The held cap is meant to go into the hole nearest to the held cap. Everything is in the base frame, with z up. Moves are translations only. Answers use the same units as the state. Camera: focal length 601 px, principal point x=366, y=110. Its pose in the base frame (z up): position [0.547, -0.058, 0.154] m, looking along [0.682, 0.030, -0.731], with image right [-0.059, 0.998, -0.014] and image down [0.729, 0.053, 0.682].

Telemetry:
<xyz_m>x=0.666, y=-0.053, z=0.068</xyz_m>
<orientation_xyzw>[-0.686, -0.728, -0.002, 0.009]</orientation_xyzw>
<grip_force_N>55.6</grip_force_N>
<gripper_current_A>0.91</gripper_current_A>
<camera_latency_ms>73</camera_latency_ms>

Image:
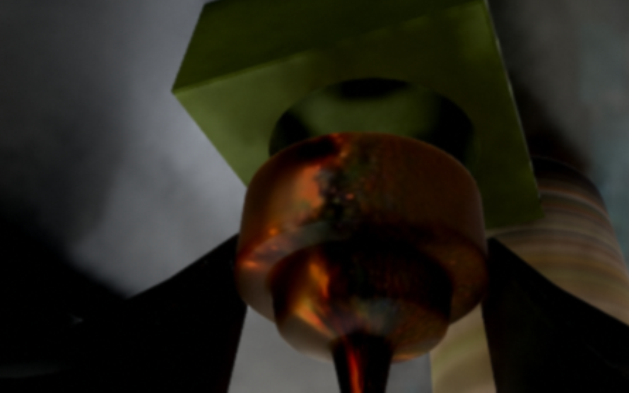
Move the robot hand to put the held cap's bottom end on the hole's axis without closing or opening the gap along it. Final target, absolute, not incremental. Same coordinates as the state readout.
x=0.672, y=-0.050, z=0.068
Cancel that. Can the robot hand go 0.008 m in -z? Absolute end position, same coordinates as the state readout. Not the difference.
x=0.666, y=-0.053, z=0.060
